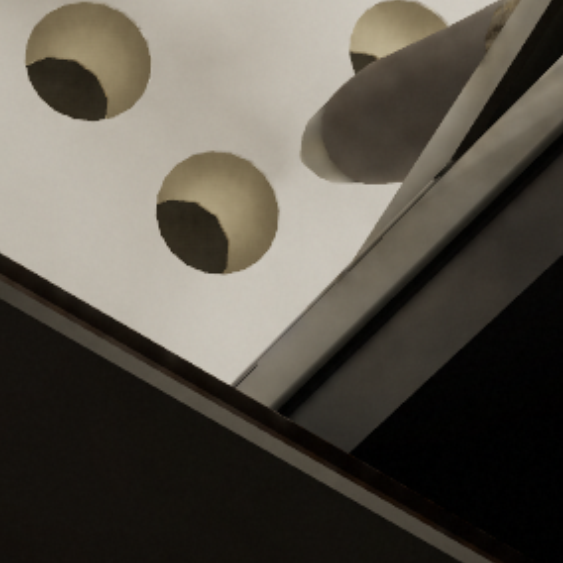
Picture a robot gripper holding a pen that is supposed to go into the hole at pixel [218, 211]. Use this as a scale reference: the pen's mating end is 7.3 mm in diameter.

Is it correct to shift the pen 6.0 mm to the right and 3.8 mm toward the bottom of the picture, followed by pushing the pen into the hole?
No. That move goes the wrong way. Swing the pen's rear end 3.6 degrees to the left and 7.0 degrees toward the top of the picture, pivoting on its leading end. Move the pen 6.0 mm to the left and 3.8 mm toward the bottom of the picture. Then slide it straight in.
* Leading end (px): [312, 155]
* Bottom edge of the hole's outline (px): [212, 274]
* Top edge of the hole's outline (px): [224, 150]
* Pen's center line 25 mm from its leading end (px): [418, 110]
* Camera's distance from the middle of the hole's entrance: 21.6 cm
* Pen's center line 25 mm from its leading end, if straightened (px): [403, 72]
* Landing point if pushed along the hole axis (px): [283, 181]
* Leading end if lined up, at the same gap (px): [245, 186]
